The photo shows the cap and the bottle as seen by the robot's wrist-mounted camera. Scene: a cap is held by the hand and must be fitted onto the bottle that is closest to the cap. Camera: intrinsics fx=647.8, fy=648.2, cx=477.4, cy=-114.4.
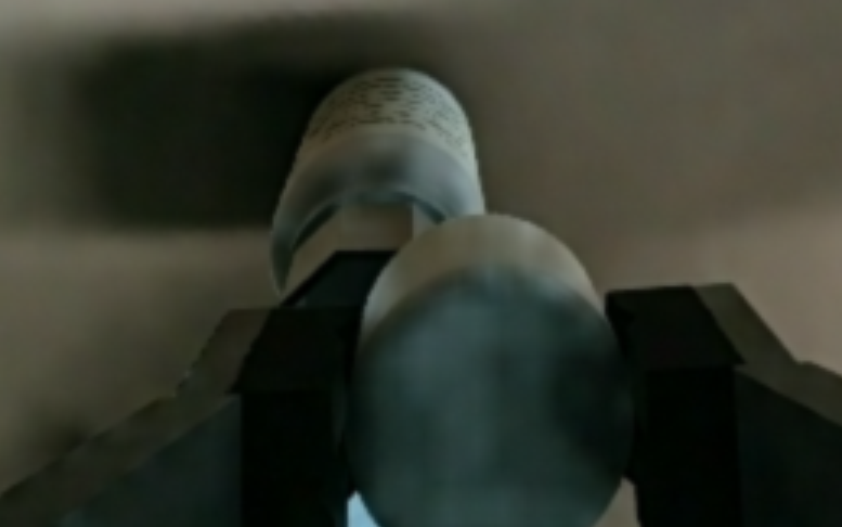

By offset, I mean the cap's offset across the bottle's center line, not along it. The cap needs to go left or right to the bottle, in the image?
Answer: Left
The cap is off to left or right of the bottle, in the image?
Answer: Right
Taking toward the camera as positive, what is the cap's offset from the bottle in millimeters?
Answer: 1 mm
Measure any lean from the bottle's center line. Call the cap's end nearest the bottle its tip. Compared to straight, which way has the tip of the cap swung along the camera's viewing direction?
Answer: Away from the camera
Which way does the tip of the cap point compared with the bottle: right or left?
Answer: Right
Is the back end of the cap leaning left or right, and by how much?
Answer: Left, 2°
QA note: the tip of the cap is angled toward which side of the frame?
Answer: Right
